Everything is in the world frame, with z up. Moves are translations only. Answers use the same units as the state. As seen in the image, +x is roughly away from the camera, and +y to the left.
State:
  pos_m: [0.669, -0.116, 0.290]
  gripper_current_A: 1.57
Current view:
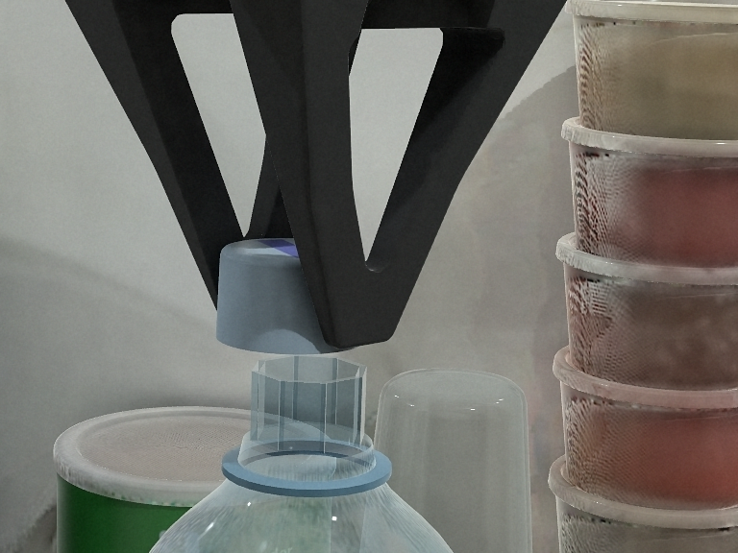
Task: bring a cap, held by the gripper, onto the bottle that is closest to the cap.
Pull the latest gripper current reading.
1.57 A
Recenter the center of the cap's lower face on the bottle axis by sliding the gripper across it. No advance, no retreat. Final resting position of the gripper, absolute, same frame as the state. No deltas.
[0.667, -0.120, 0.290]
